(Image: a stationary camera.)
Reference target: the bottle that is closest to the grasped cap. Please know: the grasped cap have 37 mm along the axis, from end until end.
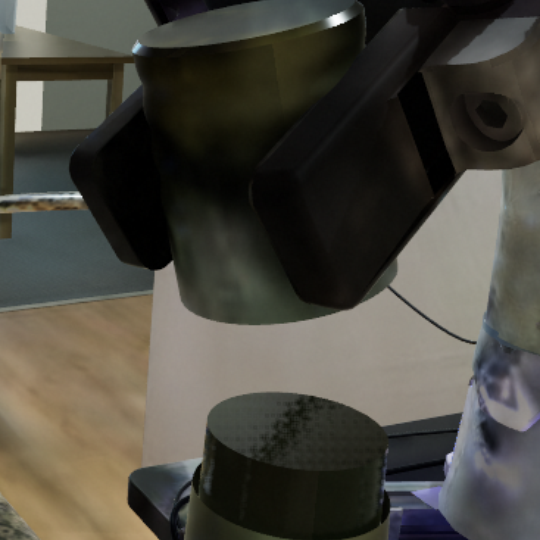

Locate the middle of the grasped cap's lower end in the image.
(286, 277)

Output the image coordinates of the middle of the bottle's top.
(296, 428)

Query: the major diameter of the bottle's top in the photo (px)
183 px

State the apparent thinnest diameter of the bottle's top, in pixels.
74 px

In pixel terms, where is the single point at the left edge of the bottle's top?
(206, 416)

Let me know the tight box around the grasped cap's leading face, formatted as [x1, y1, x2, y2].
[180, 237, 397, 325]

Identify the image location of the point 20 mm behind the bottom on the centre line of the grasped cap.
(264, 144)

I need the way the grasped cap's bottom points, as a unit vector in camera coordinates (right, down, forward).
[0.20, 0.93, 0.29]

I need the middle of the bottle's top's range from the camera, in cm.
18.0 cm

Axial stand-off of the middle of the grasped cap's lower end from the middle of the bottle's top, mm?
25.9 mm

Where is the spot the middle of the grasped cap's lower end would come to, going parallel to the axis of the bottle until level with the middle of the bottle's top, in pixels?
(270, 444)

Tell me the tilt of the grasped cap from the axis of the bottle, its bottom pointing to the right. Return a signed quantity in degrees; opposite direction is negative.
14

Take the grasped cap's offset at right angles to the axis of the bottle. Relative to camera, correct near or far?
Far

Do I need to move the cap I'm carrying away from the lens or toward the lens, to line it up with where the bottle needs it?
I need to move it away from the lens.

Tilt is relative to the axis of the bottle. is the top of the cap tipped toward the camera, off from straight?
yes

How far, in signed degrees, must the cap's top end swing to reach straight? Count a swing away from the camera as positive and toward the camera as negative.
+6°
